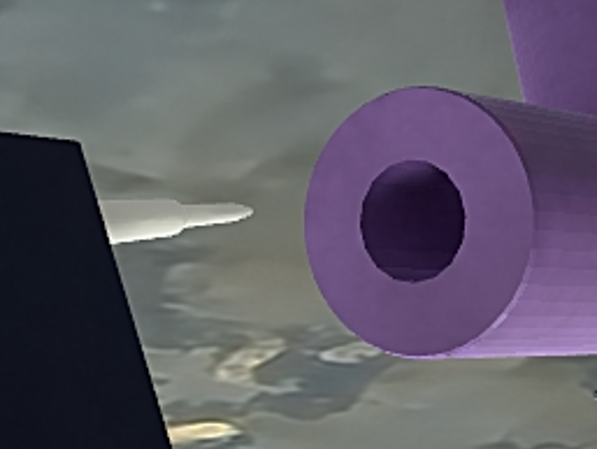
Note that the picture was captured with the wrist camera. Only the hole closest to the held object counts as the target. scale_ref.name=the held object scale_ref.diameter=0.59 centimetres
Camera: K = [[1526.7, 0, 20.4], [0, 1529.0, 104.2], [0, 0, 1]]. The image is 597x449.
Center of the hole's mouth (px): (411, 221)
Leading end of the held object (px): (250, 210)
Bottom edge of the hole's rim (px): (407, 283)
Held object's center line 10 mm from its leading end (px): (172, 217)
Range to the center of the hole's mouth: 15.3 cm
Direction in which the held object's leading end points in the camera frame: [0.78, -0.01, 0.63]
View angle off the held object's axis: 43°
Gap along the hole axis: 18.3 mm
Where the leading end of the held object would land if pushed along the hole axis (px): (368, 219)
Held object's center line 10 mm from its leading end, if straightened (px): (176, 205)

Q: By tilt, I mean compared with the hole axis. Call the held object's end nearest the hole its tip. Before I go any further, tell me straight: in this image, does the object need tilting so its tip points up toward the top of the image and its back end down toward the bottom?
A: No

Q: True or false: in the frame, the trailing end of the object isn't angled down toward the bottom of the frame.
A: False

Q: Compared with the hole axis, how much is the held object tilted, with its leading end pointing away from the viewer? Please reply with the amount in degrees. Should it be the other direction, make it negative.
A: -3

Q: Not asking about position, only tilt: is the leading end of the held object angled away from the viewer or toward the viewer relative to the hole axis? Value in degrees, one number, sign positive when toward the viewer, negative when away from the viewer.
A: +3

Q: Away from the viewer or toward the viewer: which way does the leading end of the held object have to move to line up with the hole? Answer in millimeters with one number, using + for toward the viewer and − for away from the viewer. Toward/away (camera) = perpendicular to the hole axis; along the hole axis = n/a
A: +4.9
